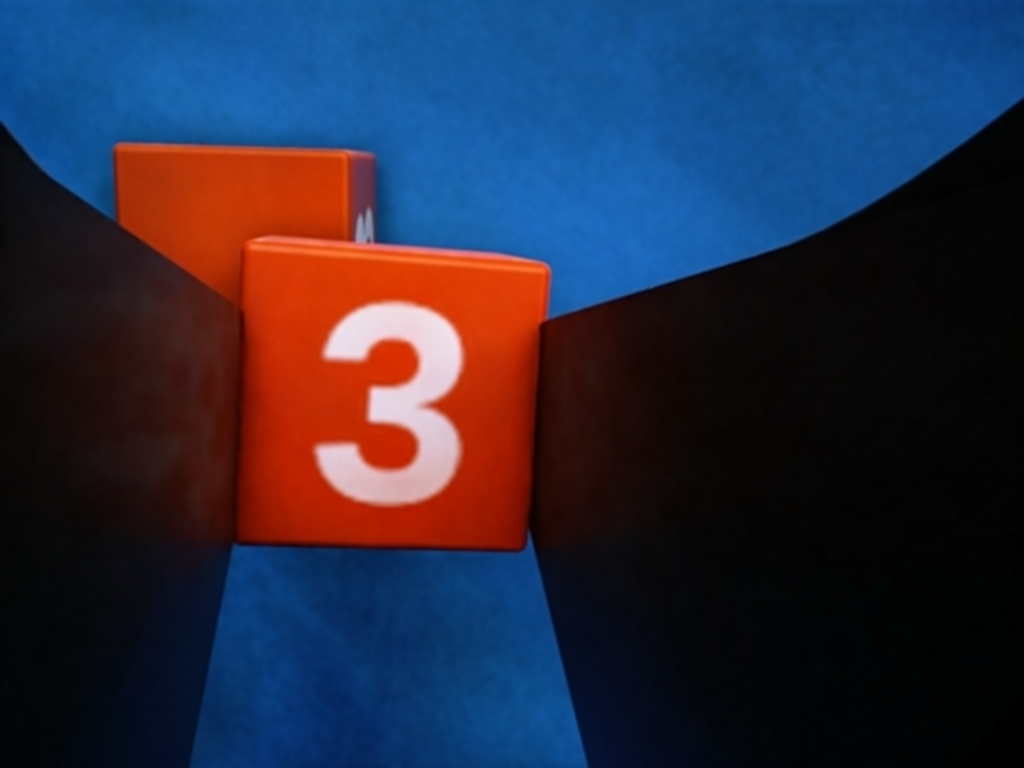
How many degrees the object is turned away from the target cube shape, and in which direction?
3° clockwise
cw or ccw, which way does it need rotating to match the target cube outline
ccw
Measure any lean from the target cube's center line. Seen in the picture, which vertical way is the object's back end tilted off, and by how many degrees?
Up, 3°
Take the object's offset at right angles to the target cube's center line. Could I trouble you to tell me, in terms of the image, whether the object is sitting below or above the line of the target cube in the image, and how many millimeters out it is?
Below, 11.8 mm
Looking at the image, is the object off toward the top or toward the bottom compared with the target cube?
It's off toward the bottom of the image.
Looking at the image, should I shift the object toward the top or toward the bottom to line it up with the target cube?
Shift it toward the top of the image.
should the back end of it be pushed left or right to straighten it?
left
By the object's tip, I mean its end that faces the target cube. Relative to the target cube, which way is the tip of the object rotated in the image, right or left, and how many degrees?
Left, 9 degrees
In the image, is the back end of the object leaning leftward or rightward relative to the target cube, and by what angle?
Rightward, 9°
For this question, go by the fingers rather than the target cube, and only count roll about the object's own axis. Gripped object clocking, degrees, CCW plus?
-2°
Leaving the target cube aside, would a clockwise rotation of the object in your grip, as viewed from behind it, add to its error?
Yes
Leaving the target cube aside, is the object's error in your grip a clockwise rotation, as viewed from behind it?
Yes
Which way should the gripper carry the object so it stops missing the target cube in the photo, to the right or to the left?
It should carry it to the left.
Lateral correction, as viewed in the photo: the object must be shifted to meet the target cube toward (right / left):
Left
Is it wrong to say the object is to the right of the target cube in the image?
No
